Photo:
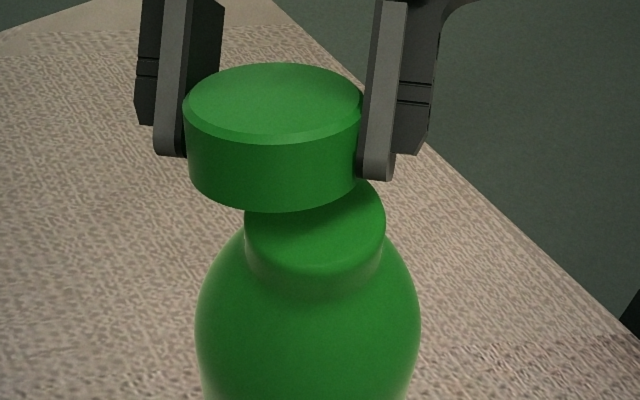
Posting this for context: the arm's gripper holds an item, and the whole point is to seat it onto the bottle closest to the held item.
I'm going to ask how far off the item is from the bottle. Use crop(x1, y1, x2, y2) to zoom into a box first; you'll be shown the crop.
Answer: crop(130, 0, 450, 320)
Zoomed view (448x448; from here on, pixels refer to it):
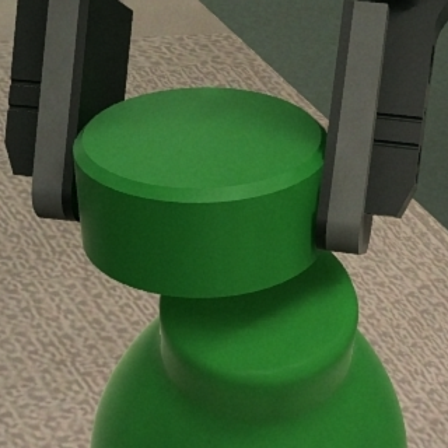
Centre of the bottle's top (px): [259, 295]
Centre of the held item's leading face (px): [205, 230]
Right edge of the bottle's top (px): [358, 299]
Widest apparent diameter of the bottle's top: 196 px
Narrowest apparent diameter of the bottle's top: 152 px
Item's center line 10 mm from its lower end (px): [203, 176]
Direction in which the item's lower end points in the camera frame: [-0.01, 0.84, 0.54]
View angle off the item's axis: 60.2°
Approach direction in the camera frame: [-0.05, 0.64, 0.77]
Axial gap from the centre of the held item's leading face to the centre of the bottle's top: 10.0 mm
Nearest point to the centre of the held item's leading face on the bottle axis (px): [262, 256]
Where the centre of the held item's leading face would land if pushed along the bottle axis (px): [204, 270]
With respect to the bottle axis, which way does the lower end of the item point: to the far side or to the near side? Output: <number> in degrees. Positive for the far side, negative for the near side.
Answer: -17.8
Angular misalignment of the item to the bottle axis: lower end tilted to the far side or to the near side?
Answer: Near side
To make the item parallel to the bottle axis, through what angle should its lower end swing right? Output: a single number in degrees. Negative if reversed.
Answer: -2.3
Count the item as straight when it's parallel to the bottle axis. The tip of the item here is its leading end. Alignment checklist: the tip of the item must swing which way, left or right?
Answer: left
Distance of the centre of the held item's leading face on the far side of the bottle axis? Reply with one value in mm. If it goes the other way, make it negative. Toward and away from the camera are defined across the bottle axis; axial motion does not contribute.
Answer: 5.2
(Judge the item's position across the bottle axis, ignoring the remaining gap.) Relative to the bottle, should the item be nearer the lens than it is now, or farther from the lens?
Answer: Nearer
